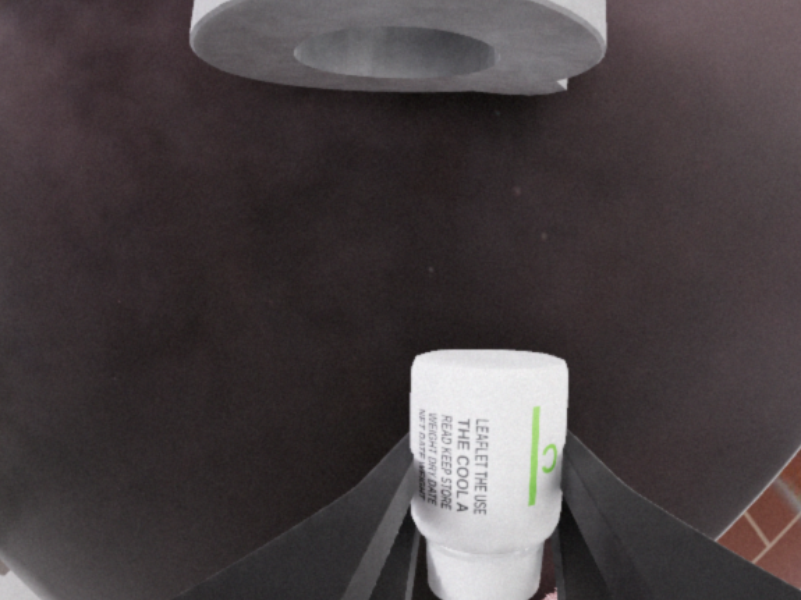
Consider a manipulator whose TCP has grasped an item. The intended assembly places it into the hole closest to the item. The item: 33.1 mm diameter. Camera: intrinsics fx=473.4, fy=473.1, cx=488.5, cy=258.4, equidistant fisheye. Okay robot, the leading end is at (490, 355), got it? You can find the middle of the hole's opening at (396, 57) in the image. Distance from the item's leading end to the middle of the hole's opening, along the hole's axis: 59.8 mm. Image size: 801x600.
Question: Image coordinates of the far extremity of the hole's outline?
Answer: (405, 78)

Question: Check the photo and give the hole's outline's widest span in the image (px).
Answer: 206

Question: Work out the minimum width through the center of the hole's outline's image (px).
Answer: 52

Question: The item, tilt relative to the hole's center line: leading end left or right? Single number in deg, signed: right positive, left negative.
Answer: 1

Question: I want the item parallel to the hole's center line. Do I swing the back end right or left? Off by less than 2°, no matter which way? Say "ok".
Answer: ok

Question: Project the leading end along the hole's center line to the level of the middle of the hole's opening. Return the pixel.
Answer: (499, 64)

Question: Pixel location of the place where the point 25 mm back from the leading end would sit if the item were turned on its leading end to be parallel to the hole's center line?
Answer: (487, 454)

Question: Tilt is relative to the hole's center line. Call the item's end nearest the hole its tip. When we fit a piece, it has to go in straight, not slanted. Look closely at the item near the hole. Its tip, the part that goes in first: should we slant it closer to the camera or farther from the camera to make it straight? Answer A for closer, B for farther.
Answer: A

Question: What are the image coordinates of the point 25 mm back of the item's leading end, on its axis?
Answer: (487, 467)

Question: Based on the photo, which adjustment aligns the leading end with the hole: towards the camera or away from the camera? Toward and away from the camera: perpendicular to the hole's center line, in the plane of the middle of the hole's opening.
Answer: Towards

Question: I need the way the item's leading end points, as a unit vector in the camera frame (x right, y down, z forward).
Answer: [0.03, -0.99, 0.10]
